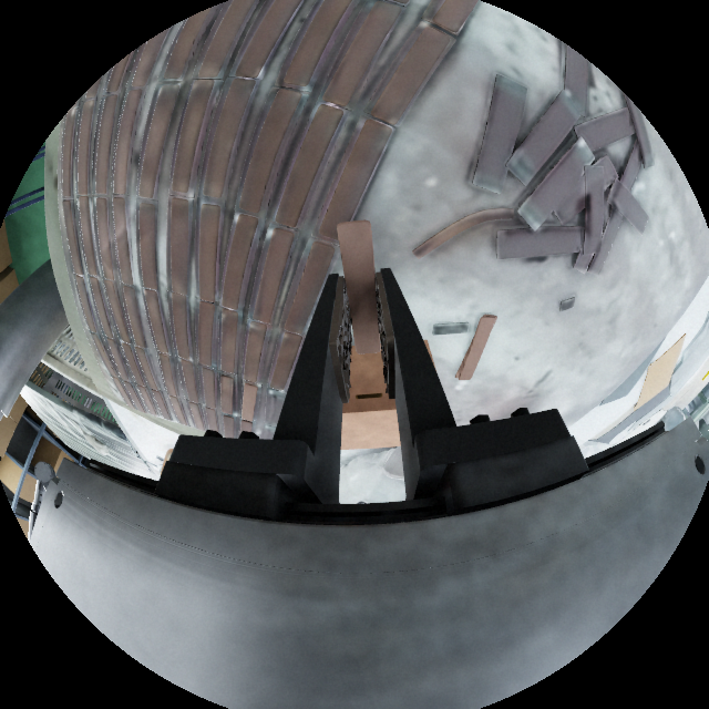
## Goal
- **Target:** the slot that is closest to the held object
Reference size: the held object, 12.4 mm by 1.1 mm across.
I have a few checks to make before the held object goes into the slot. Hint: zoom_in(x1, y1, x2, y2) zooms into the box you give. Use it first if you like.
zoom_in(290, 220, 480, 410)
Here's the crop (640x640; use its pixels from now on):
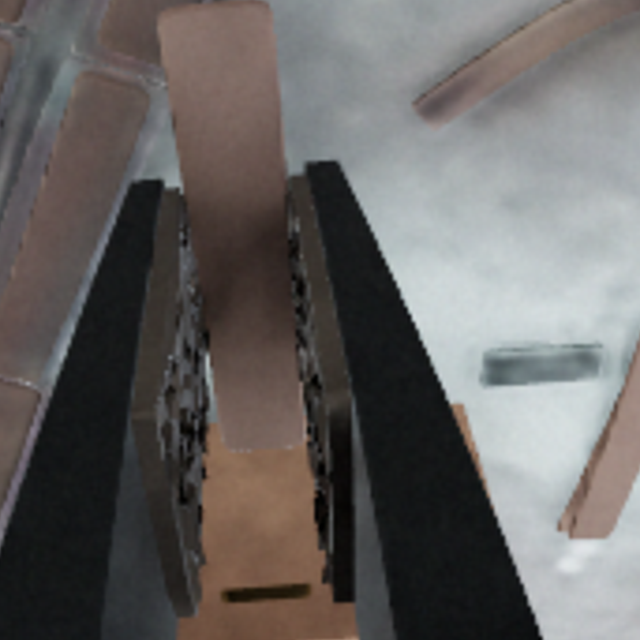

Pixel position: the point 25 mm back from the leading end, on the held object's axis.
[249, 311]

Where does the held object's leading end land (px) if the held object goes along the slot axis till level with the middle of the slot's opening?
[278, 574]

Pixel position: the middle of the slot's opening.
[266, 593]

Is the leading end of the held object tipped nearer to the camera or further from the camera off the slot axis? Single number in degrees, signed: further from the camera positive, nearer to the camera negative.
0

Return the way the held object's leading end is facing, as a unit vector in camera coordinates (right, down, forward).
[0.11, 0.71, 0.69]

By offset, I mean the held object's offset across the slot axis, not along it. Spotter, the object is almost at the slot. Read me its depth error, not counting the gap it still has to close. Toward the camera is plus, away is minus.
-3.7 mm

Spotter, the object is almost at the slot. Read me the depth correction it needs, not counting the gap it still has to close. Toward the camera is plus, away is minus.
+3.7 mm

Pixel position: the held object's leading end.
[264, 450]

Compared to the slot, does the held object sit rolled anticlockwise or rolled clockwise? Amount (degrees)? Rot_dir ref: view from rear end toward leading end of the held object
0°
